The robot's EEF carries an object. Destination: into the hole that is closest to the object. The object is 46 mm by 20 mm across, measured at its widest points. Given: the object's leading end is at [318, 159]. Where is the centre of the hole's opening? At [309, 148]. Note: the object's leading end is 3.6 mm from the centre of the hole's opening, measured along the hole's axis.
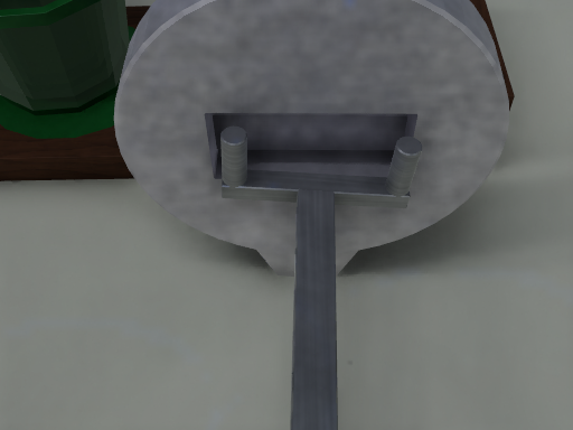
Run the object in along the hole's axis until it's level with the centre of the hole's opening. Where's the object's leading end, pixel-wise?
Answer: [317, 148]

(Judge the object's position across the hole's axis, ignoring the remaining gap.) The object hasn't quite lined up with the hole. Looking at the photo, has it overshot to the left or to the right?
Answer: It has overshot to the right.

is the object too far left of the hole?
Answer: no

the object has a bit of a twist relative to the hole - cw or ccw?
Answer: cw

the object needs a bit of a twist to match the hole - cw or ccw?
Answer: ccw

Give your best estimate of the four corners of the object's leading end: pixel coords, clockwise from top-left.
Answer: [221, 124], [421, 136], [404, 190], [223, 180]

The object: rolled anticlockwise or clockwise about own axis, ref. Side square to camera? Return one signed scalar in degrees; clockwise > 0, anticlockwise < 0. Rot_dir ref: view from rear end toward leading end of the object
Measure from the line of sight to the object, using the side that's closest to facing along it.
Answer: 5

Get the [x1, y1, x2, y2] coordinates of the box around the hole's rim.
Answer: [204, 113, 418, 179]

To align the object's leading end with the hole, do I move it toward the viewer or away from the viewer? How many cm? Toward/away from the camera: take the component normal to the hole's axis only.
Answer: 0.0 cm

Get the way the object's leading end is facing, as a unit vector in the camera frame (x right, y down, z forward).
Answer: [0.03, -0.80, 0.60]
